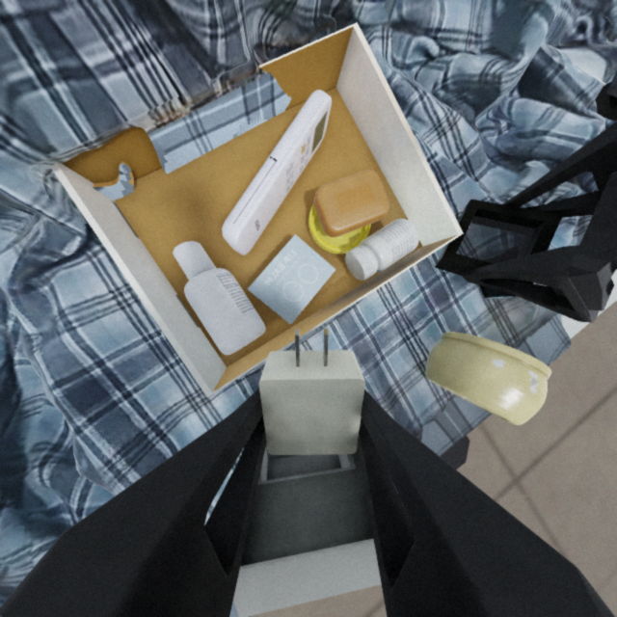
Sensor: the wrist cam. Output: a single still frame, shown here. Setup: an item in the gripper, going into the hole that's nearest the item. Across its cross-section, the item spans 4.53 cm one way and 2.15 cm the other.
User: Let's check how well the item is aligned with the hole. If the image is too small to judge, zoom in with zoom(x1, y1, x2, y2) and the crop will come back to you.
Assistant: zoom(150, 280, 420, 550)
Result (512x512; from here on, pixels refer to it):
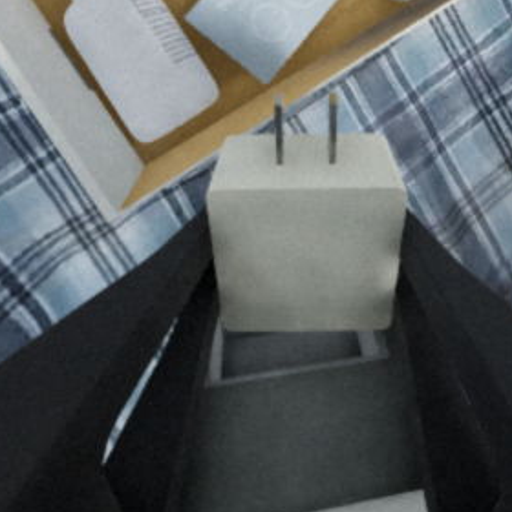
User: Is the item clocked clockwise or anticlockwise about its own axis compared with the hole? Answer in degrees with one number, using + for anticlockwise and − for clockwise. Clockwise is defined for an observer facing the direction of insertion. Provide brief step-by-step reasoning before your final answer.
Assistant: Across its leading end, its midline runs from [232, 293] to [380, 292]
Matched to the hole, that would run from [231, 303] to [378, 283]
So it's rolled about 7° clockwise
=> -7
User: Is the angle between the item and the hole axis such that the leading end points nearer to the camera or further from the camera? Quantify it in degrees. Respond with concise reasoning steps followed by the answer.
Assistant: If it were straight, the item would be seen about 36° from end-on
It's seen about 35° from end-on
Its back end leans 36 - 35 = 1° nearer to the camera, so its leading end points further from the camera
=> 1 degree further
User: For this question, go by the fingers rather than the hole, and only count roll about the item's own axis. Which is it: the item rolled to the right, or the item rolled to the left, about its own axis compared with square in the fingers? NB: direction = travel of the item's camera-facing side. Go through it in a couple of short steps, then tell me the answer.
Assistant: Across its leading end, its midline runs from [232, 293] to [380, 292]
Square in the fingers, that would run from [232, 290] to [381, 295]
So it's rolled about 3° to the right
=> Right
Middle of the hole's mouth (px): [292, 322]
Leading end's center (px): [306, 293]
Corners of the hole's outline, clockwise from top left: [217, 295], [356, 277], [379, 353], [208, 380]
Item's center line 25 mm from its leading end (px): [306, 230]
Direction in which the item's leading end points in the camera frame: [0.01, 0.93, 0.36]
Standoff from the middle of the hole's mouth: 11.6 mm
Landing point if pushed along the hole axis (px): [306, 319]
